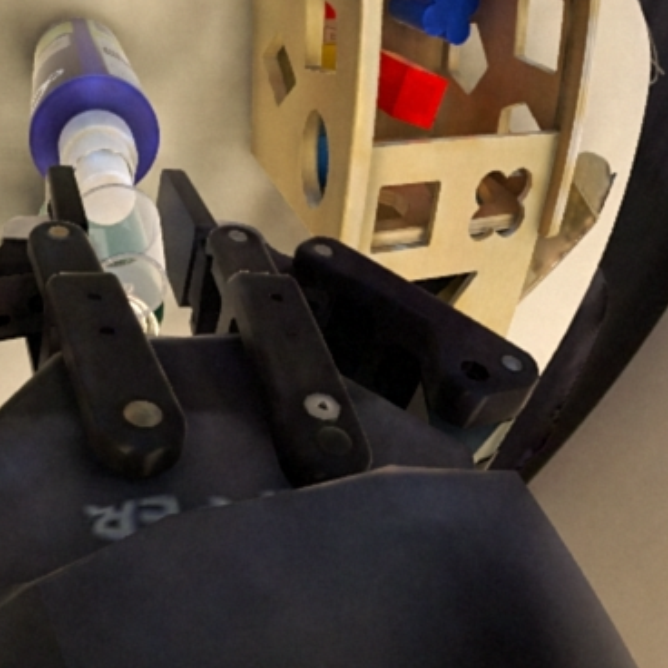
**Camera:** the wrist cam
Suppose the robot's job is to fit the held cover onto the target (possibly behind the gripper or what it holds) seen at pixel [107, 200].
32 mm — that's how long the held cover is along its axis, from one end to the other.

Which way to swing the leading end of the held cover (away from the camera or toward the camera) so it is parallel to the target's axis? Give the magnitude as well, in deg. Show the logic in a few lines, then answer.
Leading end at [112, 226]
30 mm back along its center line: [127, 285]
If it were straight, that would be at [124, 287]
The difference has a component of 1.1 px toward the camera
At about 3.55 px/mm, that's 1.1 / 3.55 = 0.3 mm
Its back end leans asin(0.3 / 30) = 1° that way, so its leading end points away from the camera
=> Toward, 1°

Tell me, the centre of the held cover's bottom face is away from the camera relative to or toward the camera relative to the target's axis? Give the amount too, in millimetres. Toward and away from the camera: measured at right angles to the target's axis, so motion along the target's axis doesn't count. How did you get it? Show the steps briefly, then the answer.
Leading end at [112, 226], target at [107, 200]
Gap along the axis ≈ 21.9 mm
Pushed straight on, it lands at [105, 191]
Its miss has a component of 8.7 px toward the camera
Scale that way ≈ 2.95 px/mm
Offset = 8.7 / 2.95 = 2.9 mm
=> Toward, 2.9 mm

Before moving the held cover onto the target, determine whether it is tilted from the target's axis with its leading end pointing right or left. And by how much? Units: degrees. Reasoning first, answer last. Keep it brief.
Leading end at [112, 226]
30 mm back along its center line: [127, 285]
If it were straight, that would be at [124, 287]
The difference has a component of 3.1 px right
At about 4.31 px/mm, that's 3.1 / 4.31 = 0.7 mm
Its back end leans asin(0.7 / 30) = 1° that way, so its leading end points left
=> Left, 1°
